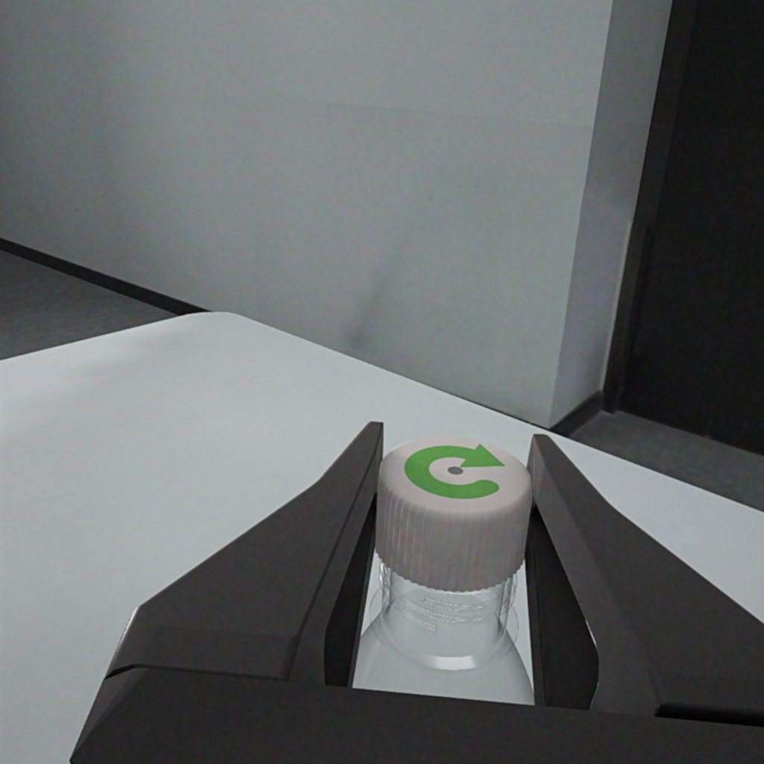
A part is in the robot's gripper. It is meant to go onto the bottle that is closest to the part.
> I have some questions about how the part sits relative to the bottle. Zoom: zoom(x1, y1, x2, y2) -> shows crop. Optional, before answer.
zoom(320, 430, 600, 710)
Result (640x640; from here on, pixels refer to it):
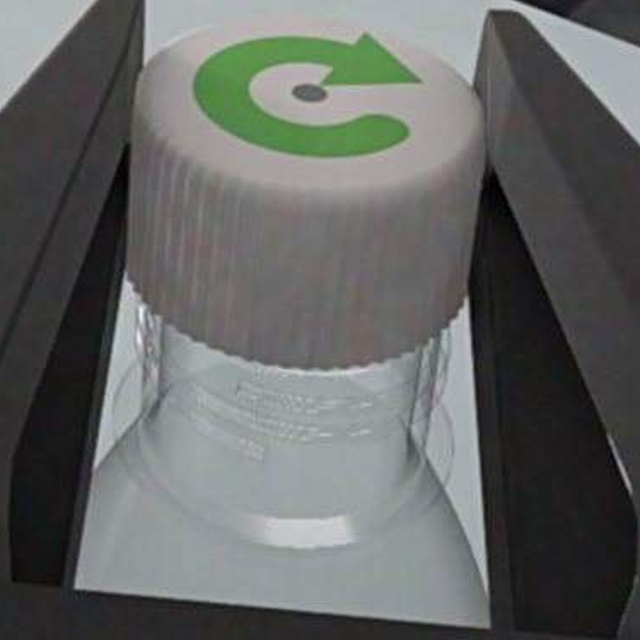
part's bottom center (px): (293, 254)
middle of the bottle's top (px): (296, 279)
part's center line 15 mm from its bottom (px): (308, 112)
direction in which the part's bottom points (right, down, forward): [-0.05, 0.91, 0.41]
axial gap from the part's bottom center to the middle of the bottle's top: 4 mm
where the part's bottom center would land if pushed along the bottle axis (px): (290, 289)

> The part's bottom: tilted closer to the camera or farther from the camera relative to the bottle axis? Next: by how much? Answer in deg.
0°

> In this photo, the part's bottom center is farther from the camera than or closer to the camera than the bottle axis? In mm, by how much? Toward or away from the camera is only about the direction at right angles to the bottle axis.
closer, 2 mm

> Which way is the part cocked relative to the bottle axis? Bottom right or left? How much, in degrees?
0°
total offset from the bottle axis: 2 mm
